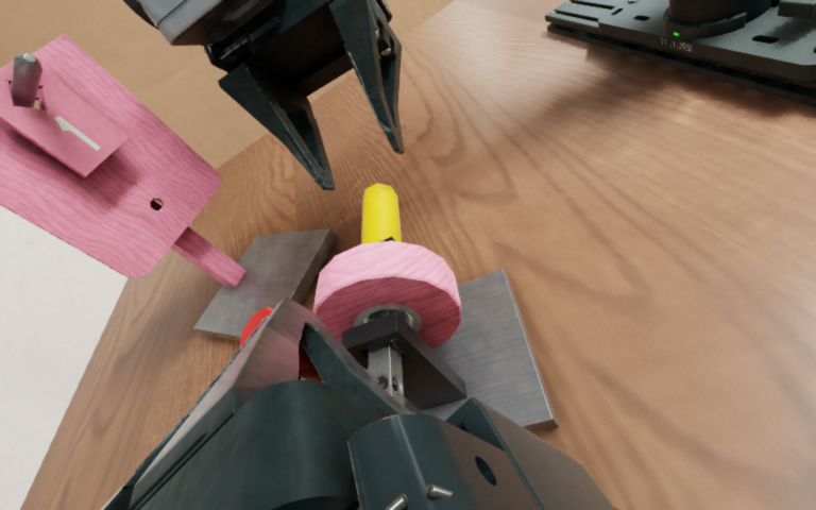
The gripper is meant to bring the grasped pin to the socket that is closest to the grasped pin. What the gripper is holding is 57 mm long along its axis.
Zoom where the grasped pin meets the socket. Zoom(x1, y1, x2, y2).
zoom(310, 330, 420, 440)
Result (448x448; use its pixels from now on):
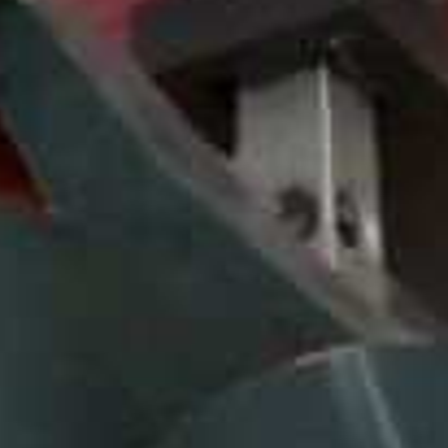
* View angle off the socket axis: 39 degrees
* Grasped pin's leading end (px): (273, 211)
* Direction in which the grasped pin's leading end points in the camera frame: [0.60, 0.50, 0.63]
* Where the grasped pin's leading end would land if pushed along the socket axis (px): (287, 222)

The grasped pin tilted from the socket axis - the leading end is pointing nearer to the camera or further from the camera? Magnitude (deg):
Hard to tell from this view: probably between 9 degrees nearer and 20 degrees further. I'd look again from closer, or from another side.
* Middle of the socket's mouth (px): (282, 219)
